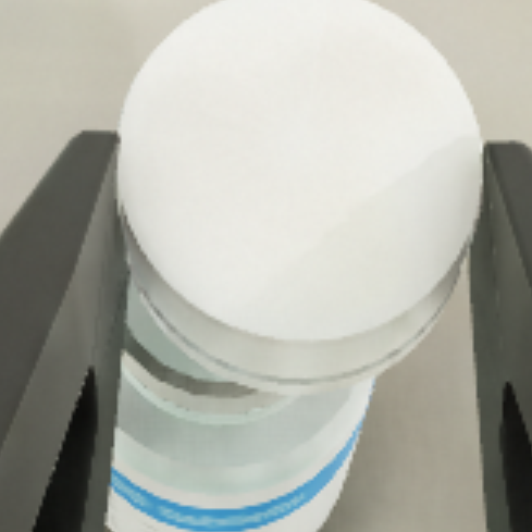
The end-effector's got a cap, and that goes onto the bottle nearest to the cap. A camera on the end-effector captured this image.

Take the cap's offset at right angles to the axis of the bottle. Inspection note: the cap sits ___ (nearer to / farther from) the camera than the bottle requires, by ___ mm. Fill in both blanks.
Farther from, 1.7 mm

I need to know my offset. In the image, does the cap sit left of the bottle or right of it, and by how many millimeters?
Right of it, 5.2 mm

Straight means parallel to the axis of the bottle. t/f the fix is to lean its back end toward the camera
false

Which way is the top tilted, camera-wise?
Toward the camera.

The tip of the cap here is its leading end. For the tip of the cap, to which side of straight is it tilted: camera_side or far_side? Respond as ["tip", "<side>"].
["tip", "far_side"]
